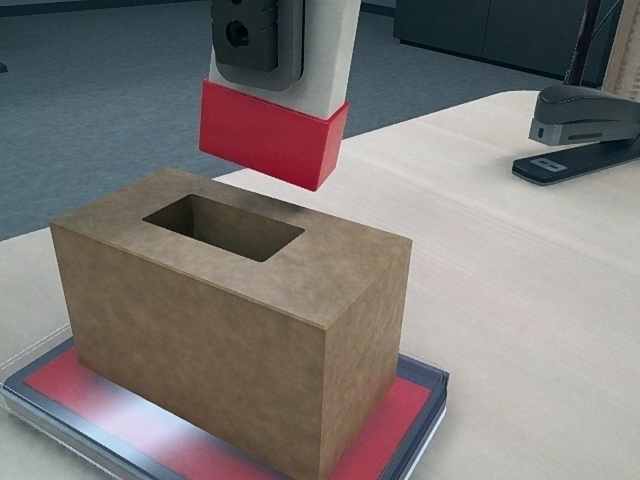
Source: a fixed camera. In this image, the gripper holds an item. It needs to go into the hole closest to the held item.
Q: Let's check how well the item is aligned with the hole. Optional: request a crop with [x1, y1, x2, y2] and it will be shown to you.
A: [90, 0, 480, 390]
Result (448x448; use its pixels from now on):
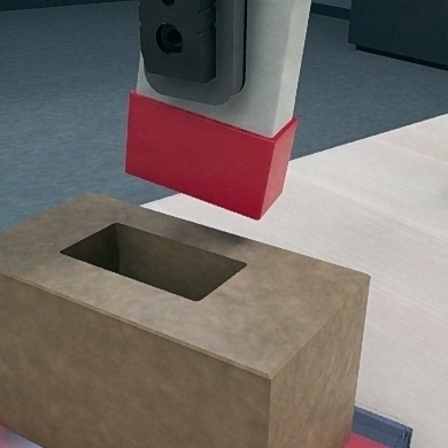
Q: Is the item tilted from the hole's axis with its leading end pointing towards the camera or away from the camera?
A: Away
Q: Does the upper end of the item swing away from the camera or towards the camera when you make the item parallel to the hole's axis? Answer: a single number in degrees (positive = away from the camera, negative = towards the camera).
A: +8
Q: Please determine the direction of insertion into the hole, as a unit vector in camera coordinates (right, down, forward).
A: [-0.03, 0.87, 0.49]
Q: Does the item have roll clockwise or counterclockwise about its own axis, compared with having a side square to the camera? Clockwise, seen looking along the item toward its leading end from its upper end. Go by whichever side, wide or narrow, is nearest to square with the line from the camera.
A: Clockwise
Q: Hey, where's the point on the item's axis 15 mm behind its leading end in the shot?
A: (211, 130)
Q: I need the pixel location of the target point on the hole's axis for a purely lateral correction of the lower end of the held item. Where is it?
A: (150, 213)
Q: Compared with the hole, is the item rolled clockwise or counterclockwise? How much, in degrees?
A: 10° counterclockwise
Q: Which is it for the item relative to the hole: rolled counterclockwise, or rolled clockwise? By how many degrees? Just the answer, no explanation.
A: 10° counterclockwise
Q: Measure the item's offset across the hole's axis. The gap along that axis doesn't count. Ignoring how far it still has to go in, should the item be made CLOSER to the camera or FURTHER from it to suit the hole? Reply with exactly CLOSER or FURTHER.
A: CLOSER
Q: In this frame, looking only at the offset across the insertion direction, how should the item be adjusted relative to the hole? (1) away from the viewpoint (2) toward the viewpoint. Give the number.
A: 2
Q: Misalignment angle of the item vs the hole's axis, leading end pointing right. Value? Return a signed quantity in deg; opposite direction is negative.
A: -7
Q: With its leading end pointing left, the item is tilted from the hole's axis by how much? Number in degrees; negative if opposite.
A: +7
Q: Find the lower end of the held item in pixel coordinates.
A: (204, 182)
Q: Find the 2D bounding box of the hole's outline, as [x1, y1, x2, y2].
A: [57, 221, 249, 302]
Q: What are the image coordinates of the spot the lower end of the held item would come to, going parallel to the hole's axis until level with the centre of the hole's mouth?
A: (204, 224)
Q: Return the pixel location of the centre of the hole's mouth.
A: (152, 258)
